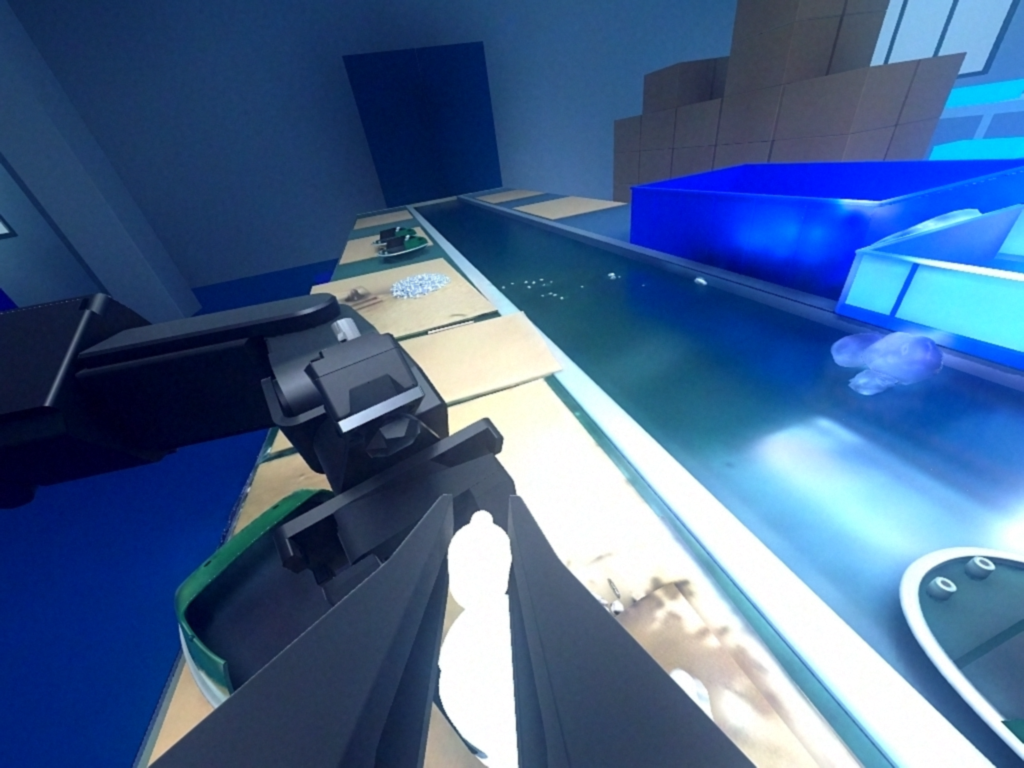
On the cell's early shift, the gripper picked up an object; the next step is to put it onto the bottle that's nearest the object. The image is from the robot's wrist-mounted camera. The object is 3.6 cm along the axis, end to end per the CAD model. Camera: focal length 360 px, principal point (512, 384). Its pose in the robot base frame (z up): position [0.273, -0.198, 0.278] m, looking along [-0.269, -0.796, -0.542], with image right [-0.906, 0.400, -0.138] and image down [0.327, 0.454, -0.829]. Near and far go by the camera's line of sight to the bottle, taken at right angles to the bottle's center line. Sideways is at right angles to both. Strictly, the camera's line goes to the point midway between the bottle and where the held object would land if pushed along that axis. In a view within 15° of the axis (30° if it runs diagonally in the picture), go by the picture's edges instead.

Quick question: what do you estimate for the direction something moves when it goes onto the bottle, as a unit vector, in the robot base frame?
[0.00, 0.00, -1.00]
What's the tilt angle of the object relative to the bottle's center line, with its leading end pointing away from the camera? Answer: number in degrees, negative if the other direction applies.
13
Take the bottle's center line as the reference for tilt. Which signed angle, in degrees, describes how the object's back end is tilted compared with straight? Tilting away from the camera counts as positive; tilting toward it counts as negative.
-13°
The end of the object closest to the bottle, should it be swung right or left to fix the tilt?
It should be swung right.
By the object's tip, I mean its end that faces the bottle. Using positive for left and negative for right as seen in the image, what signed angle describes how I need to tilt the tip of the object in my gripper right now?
-6°
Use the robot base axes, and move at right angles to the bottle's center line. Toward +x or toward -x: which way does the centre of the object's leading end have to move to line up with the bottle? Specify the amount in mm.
3.1 mm +x
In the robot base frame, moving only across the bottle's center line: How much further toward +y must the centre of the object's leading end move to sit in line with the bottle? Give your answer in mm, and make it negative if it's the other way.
-1.1
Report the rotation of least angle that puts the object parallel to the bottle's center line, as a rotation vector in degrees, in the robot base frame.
[13, 6, 0]
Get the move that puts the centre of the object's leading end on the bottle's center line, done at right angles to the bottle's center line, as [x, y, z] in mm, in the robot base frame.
[3.1, -1.1, 0.0]
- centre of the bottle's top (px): (485, 625)
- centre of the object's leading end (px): (479, 577)
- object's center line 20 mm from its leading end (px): (478, 547)
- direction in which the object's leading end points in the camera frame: [-0.05, 0.74, 0.68]
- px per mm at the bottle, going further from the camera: 3.2
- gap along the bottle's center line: 28.7 mm
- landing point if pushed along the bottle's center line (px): (495, 624)
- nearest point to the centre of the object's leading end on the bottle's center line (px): (467, 579)
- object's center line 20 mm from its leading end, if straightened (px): (464, 535)
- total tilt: 14°
